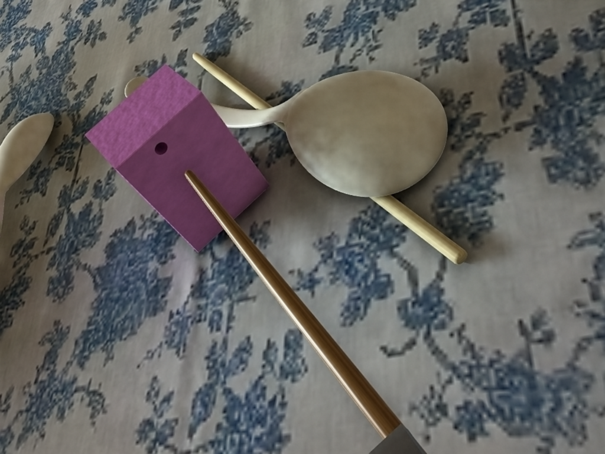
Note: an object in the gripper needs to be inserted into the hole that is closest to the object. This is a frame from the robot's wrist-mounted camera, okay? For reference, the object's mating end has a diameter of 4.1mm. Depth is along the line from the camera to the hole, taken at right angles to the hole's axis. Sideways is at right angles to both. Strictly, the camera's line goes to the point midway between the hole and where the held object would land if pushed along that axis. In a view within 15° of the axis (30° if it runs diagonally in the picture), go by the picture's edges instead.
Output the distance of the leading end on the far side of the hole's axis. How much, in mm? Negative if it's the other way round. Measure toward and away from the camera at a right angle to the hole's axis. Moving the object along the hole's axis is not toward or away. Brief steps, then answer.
Leading end at [187, 172], hole at [161, 148]
Gap along the axis ≈ 24.8 mm
Pushed straight in, it lands at [157, 143]
Its miss has a component of 6.7 px toward the camera
Scale that way ≈ 2.26 px/mm
Offset = 6.7 / 2.26 = 3.0 mm
Final answer: -3.0
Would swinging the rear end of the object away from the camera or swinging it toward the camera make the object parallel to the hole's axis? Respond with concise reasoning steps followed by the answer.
If it were straight, the object would be seen about 39° from end-on
It's seen about 45° from end-on
Its rear end leans 45 - 39 = 6° away from the camera, so its leading end points toward the camera
Final answer: Toward
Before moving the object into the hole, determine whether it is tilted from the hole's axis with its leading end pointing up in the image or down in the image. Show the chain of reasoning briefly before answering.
Leading end at [187, 172]
50 mm back along its center line: [261, 265]
If it were straight, that would be at [264, 246]
The difference has a component of 15.9 px down in the image
At about 3.35 px/mm, that's 15.9 / 3.35 = 4.7 mm
Its rear end leans asin(4.7 / 50) = 5° that way, so its leading end points up in the image
Final answer: Up
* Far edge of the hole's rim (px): [165, 152]
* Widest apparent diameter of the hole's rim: 14 px
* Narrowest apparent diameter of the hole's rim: 11 px
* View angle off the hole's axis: 36°
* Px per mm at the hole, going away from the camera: 2.2
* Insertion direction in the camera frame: [-0.57, -0.49, 0.66]
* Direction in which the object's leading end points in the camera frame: [-0.54, -0.61, 0.58]
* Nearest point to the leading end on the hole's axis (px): [191, 178]
